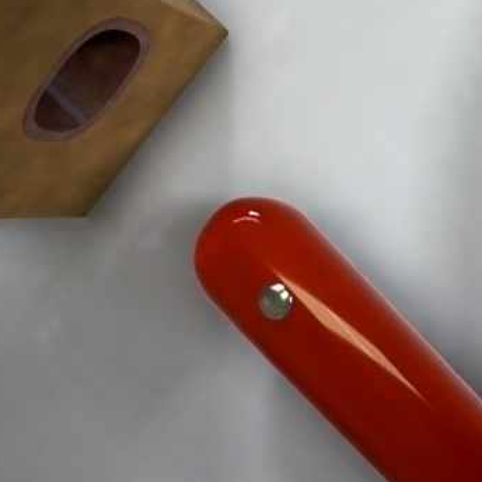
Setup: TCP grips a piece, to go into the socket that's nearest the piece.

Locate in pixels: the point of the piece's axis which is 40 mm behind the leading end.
[412, 416]
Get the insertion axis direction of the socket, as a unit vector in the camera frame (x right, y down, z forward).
[-0.71, -0.68, 0.18]
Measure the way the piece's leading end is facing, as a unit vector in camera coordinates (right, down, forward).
[-0.71, -0.68, 0.19]
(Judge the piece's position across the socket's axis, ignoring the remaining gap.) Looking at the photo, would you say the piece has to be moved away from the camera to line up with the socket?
No
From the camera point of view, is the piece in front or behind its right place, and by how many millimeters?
Behind, 4.1 mm
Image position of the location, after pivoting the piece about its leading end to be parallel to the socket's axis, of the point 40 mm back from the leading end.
[414, 414]
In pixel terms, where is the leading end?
[217, 215]
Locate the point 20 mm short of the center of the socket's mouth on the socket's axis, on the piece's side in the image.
[179, 173]
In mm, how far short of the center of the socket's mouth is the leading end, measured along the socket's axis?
26.9 mm
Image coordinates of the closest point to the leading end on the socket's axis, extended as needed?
[211, 206]
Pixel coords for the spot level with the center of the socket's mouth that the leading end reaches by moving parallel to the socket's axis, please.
[98, 94]
